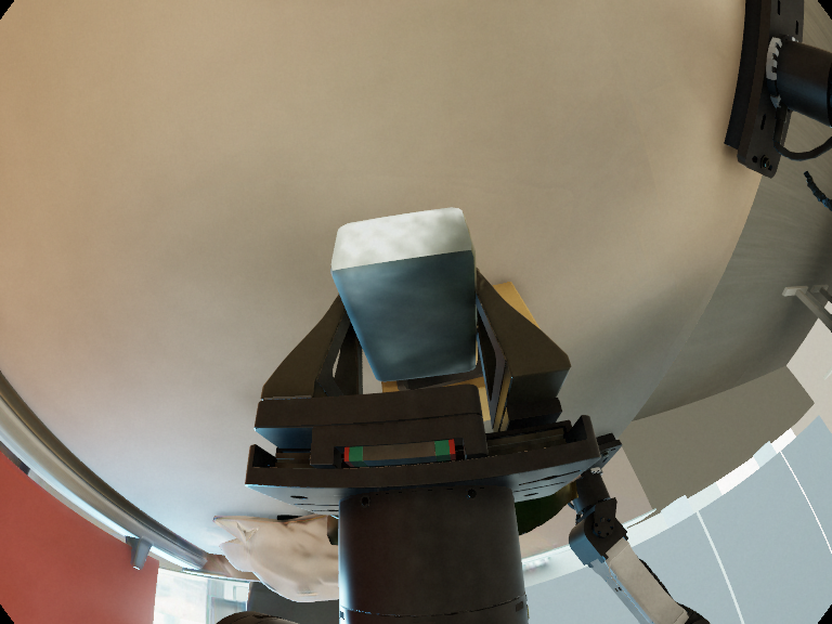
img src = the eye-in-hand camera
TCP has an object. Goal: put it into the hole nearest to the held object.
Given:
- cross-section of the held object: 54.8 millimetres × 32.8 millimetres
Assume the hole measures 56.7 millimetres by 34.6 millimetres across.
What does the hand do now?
Swing the object's tail end 8° away from the camera, pivoting on its leading end. Turn it 7° counterclockwise, as seen from its tail end. Move the object 12 mm right and 9 mm away from the camera. Then push it straight in.
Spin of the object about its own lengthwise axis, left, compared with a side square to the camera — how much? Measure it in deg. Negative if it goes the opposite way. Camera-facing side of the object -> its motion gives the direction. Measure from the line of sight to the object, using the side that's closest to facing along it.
6
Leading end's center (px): (424, 355)
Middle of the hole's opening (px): (446, 358)
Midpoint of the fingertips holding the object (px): (411, 282)
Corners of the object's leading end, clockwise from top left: (378, 339), (467, 327), (475, 371), (378, 384)
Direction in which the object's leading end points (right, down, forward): [0.14, 0.66, 0.74]
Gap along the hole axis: 17 mm
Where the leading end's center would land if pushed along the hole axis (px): (429, 374)
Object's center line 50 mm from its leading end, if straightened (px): (407, 282)
